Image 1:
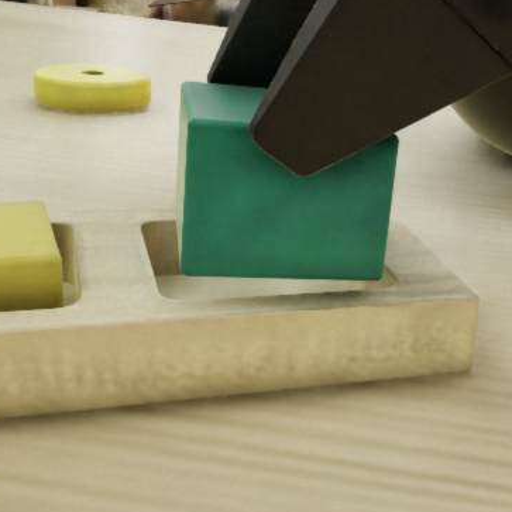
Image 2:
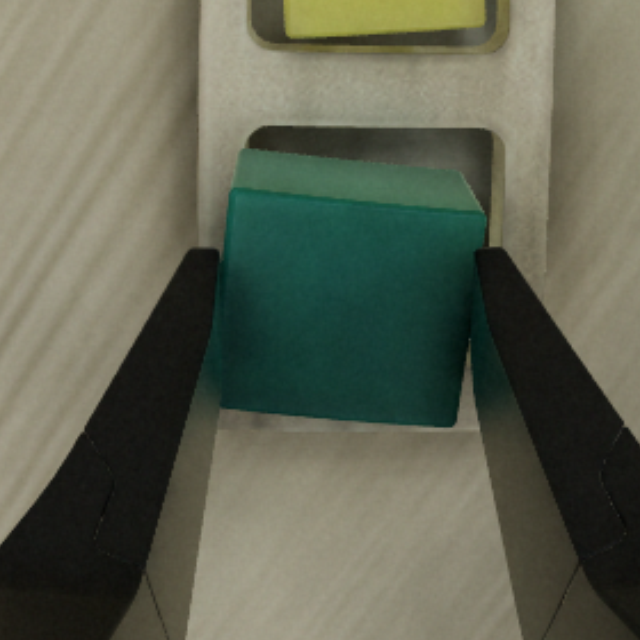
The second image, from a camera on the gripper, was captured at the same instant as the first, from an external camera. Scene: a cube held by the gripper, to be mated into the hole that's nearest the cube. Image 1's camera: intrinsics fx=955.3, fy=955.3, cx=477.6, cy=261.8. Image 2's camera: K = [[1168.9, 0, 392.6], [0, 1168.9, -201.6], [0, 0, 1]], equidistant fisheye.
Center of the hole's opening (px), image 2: [373, 251]
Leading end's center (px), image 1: [273, 246]
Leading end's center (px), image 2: [339, 258]

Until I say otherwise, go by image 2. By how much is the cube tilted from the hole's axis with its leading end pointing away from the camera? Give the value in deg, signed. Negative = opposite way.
-3
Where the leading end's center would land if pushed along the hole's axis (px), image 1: [272, 261]
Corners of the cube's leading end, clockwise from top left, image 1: [174, 213], [345, 221], [383, 283], [180, 278]
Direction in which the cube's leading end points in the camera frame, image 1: [-0.14, 0.94, 0.31]

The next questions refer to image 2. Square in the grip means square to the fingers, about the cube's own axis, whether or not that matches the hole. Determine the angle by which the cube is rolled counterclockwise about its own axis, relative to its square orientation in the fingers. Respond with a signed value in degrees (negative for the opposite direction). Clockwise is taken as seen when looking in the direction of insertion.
-6
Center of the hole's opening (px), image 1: [263, 251]
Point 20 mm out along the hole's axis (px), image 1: [266, 142]
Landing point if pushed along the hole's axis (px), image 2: [338, 253]

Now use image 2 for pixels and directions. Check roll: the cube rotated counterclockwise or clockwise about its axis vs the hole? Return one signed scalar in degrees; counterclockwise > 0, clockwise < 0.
-5

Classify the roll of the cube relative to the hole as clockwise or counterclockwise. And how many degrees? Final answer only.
Clockwise, 5°
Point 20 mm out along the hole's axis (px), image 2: [381, 288]

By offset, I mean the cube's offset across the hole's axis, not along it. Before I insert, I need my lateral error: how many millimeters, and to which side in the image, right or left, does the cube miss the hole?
5.3 mm, left

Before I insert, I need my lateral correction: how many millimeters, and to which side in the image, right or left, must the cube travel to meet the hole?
5.3 mm, right
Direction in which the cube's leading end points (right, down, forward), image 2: [-0.08, 0.07, 0.99]
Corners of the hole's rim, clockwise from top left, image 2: [244, 123], [506, 127], [497, 367], [241, 366]

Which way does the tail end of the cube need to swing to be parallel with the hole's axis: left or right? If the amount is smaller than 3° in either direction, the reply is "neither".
neither
